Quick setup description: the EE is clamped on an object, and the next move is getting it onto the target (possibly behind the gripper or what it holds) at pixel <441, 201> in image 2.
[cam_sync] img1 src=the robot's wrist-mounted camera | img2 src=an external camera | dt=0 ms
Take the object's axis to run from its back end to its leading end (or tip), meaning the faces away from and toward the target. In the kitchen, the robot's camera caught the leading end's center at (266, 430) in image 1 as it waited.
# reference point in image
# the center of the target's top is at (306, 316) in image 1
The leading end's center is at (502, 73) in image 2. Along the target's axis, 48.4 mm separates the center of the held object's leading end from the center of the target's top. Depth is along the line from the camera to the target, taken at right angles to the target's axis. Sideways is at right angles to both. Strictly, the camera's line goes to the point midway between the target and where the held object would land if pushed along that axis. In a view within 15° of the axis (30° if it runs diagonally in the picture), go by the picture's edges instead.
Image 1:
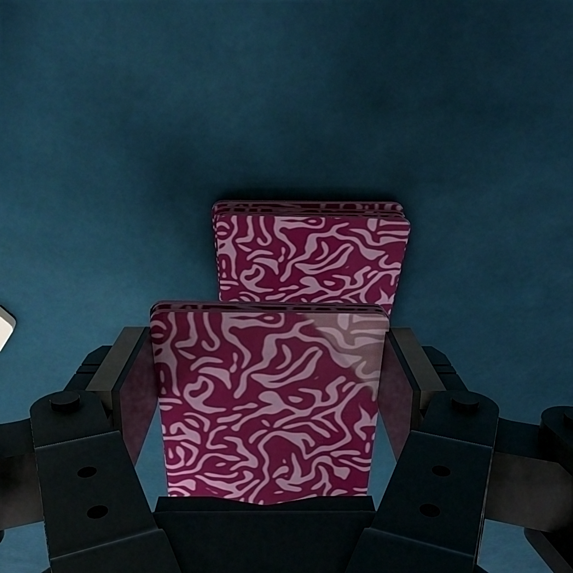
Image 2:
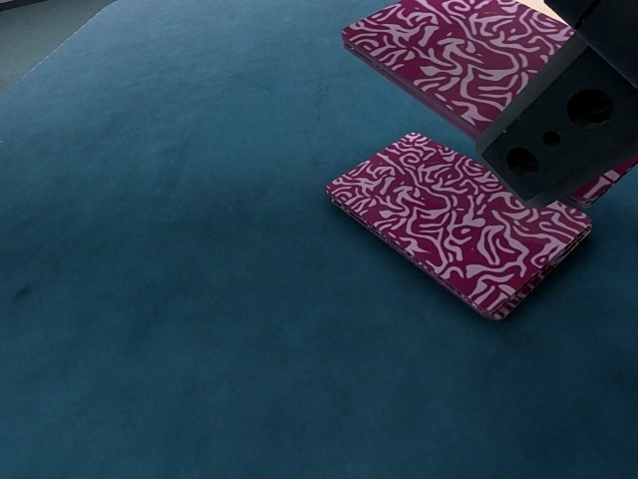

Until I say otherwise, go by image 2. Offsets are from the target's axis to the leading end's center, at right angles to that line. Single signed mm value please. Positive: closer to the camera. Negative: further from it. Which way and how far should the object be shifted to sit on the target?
7.3

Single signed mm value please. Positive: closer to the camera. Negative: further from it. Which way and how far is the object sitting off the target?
-7.3

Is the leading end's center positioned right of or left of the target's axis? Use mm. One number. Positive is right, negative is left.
12.5

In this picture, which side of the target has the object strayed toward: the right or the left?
It has strayed toward the right.

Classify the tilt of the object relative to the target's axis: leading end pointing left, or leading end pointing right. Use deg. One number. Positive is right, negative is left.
-11.1

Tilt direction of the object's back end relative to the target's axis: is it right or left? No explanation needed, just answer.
Right

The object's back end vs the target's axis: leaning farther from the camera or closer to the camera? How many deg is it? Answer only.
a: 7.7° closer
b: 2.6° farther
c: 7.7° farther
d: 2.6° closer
a

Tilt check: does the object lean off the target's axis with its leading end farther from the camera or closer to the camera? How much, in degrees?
Farther, 7.7°
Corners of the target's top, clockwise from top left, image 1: (215, 213), (414, 218), (373, 392), (225, 390)
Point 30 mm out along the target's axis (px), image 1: (309, 390)
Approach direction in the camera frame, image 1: [0.00, -0.71, 0.70]
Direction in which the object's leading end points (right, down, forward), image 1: [-0.02, -0.53, 0.85]
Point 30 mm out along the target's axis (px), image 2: (449, 137)
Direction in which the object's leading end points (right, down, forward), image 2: [0.03, 0.50, 0.86]
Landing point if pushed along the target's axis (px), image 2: (476, 192)
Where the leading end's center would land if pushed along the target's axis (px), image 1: (268, 303)
